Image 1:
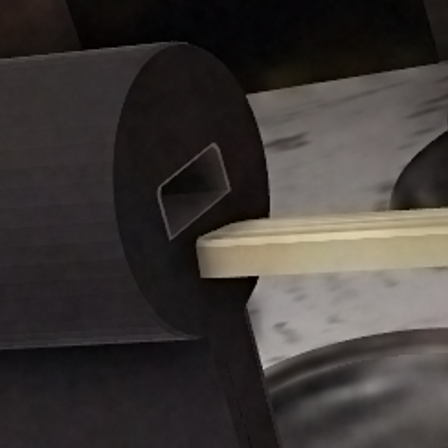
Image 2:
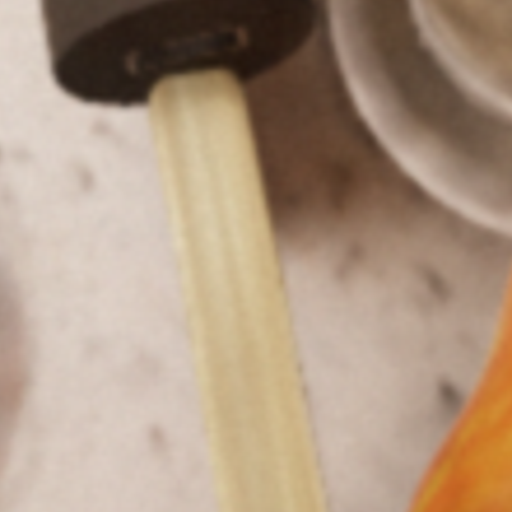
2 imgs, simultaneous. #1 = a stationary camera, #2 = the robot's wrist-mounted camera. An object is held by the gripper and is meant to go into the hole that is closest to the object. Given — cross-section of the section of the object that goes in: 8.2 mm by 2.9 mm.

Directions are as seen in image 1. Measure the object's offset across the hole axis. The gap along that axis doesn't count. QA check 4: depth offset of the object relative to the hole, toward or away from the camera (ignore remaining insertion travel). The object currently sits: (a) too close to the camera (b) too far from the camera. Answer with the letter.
b

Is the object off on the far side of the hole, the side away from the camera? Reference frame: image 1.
Yes

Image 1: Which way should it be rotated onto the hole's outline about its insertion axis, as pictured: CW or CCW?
CCW

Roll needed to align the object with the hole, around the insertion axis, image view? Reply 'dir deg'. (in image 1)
ccw 10

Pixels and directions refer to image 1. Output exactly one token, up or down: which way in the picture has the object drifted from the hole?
down

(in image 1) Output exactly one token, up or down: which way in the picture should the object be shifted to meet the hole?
up

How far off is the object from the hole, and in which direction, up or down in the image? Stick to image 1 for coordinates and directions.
4.7 mm down
